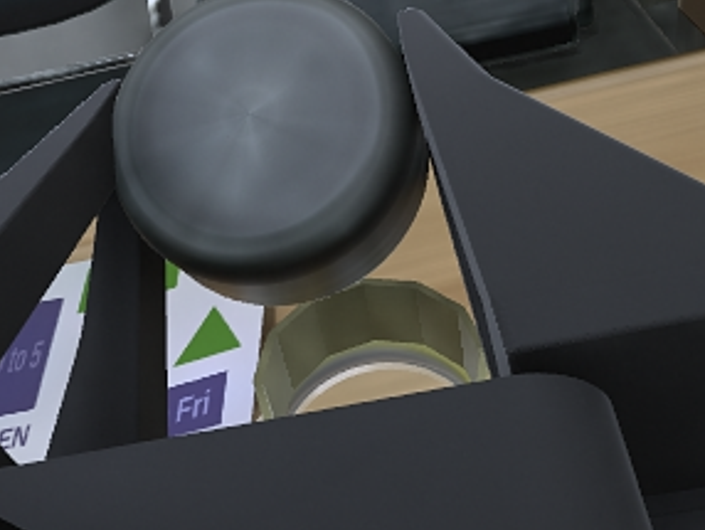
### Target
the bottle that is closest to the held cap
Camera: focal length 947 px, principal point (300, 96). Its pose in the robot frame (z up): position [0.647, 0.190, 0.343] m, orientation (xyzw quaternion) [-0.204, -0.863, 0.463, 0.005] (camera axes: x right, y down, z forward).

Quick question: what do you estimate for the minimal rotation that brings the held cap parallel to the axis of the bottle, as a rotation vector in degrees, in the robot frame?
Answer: [26, -15, 0]
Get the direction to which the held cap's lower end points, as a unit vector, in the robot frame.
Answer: [-0.25, -0.44, -0.87]
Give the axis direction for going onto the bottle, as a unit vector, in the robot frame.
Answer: [0.00, 0.00, -1.00]
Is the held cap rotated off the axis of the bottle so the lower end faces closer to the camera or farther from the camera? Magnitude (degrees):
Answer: 29° farther
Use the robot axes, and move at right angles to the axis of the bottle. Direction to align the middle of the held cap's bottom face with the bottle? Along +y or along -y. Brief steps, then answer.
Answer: Move right ≈ 5.1 mm, along [-0.97, 0.22, 0.00]
Move farther from the camera ≈ -13.8 mm, along [-0.22, -0.97, 0.00]
y: 5.1 × 0.22 + -13.8 × -0.97 = 14.5 mm
Answer: +y
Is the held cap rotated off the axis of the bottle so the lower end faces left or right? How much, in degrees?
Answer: 8° right
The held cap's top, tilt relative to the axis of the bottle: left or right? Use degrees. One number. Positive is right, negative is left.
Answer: -8
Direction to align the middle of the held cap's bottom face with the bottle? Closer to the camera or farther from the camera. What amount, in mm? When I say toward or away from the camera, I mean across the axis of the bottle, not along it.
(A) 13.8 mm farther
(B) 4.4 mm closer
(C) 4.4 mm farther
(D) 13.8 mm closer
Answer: D
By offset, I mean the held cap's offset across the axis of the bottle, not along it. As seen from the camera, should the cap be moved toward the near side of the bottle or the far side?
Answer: near
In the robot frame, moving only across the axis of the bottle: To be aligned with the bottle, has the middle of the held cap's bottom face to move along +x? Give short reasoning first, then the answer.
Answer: Move right ≈ 5.1 mm, along [-0.97, 0.22, 0.00]
Move farther from the camera ≈ -13.8 mm, along [-0.22, -0.97, 0.00]
x: 5.1 × -0.97 + -13.8 × -0.22 = -1.9 mm
Answer: No
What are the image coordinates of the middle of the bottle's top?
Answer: (368, 366)
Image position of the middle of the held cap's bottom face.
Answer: (284, 161)
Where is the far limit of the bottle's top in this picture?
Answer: (347, 280)
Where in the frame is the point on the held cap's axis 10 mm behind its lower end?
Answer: (266, 136)
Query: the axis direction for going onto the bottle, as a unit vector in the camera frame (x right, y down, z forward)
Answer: [0.18, 0.80, 0.57]
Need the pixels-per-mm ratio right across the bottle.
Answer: 6.6
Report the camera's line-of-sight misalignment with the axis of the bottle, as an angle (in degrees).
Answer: 39
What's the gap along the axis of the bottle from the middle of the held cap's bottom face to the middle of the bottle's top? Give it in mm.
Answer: 31.0 mm
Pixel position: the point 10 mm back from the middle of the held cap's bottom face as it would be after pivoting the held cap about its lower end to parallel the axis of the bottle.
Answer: (270, 105)
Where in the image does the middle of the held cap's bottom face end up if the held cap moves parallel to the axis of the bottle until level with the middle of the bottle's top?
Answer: (321, 306)
